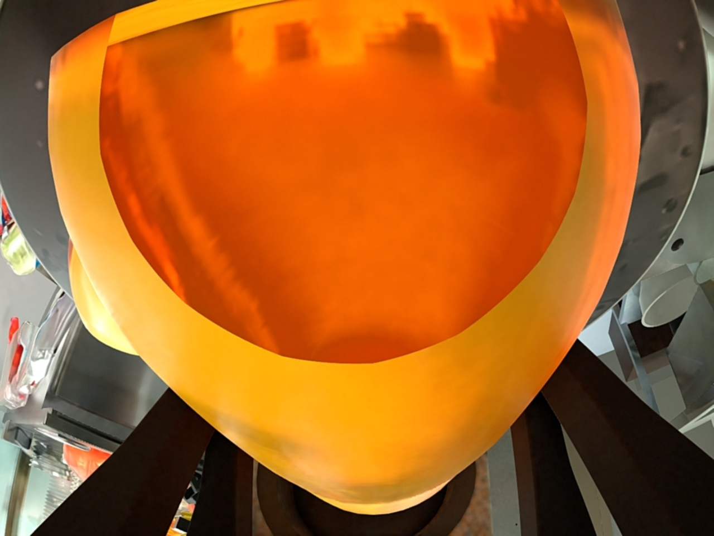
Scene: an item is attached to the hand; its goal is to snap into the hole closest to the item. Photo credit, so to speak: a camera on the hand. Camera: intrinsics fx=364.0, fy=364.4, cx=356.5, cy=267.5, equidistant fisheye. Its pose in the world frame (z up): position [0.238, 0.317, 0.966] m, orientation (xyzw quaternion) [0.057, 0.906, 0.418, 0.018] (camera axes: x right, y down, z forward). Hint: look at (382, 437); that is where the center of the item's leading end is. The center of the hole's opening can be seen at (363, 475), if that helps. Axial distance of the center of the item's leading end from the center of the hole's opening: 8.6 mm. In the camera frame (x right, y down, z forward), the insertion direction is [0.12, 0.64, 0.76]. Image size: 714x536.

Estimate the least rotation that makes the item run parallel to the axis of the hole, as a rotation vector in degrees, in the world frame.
[-8, 0, 1]
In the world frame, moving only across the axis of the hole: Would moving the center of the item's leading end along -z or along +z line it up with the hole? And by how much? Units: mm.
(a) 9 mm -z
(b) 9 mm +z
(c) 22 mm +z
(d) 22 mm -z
b
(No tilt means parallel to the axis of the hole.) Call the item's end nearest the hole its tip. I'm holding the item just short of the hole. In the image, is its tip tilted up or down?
Down
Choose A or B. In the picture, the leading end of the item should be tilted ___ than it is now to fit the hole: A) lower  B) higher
B
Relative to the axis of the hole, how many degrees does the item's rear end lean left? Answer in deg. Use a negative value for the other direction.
-1
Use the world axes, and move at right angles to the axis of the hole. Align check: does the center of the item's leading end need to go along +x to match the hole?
yes
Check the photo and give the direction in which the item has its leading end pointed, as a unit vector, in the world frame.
[0.03, 0.99, 0.14]
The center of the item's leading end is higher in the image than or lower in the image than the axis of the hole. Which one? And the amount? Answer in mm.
9 mm higher
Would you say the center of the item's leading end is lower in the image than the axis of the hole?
no
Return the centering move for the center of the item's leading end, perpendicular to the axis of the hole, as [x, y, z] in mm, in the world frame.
[6.1, 0.0, 9.0]
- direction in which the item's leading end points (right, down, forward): [0.09, 0.74, 0.66]
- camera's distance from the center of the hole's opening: 10.6 cm
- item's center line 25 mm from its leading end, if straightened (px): (375, 409)
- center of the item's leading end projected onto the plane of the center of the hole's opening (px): (384, 444)
